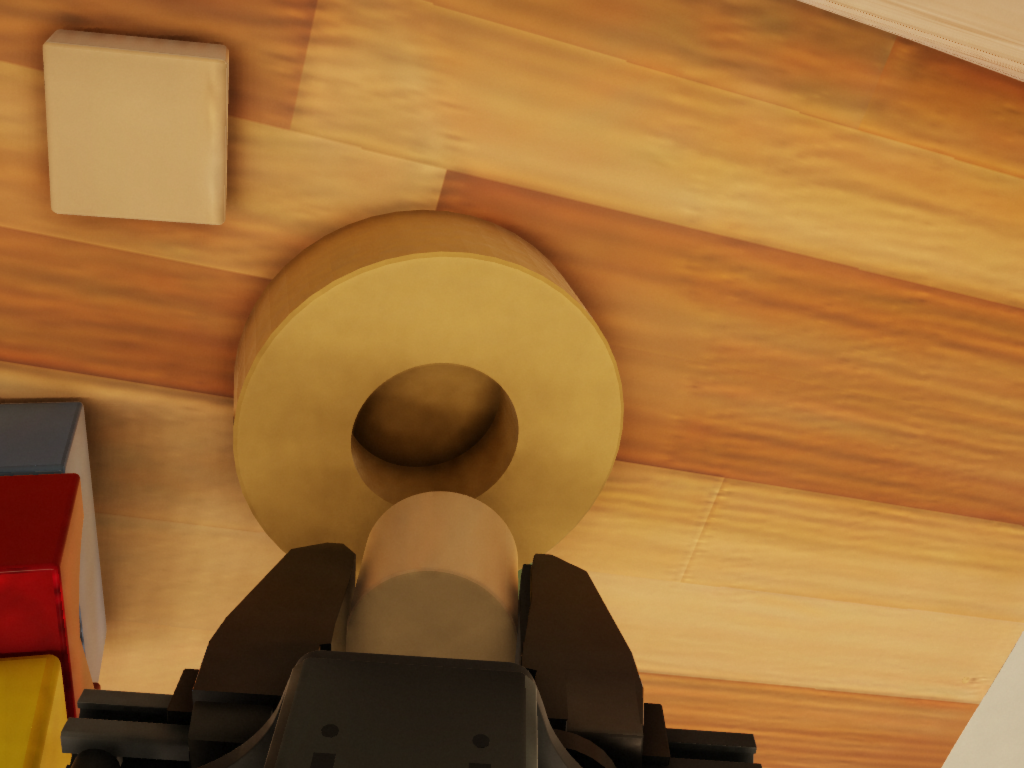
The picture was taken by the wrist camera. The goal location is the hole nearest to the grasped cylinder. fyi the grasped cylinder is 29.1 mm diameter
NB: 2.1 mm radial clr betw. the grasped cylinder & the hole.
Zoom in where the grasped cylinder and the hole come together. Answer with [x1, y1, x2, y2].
[160, 230, 690, 760]
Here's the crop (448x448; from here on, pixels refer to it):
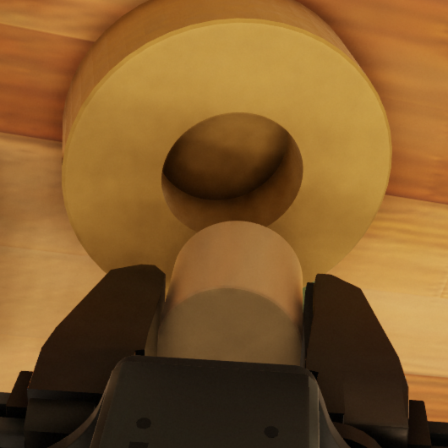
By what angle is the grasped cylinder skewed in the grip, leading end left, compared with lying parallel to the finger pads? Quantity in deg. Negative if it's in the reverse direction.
0
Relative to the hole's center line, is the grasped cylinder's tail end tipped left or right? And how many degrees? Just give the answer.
left, 11°
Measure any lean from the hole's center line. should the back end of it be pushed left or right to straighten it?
right
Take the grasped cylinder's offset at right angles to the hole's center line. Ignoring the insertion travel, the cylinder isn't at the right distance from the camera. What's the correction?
Bring it closer to the camera.
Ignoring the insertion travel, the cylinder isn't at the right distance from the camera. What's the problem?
It's too far from the camera.
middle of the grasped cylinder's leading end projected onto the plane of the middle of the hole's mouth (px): (227, 238)
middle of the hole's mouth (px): (233, 177)
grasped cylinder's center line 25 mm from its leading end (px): (230, 340)
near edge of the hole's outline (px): (215, 115)
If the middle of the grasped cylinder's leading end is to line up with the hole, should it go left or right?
right
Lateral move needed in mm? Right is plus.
5.5 mm
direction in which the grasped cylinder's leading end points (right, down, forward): [0.00, -0.35, 0.94]
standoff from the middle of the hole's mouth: 16.2 mm
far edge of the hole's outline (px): (249, 234)
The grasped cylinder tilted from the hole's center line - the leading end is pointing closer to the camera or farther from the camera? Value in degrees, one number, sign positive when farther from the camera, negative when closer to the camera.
+9
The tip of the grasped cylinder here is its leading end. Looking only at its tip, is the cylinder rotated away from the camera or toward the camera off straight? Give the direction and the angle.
Away from the camera, 9°
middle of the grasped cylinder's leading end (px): (238, 277)
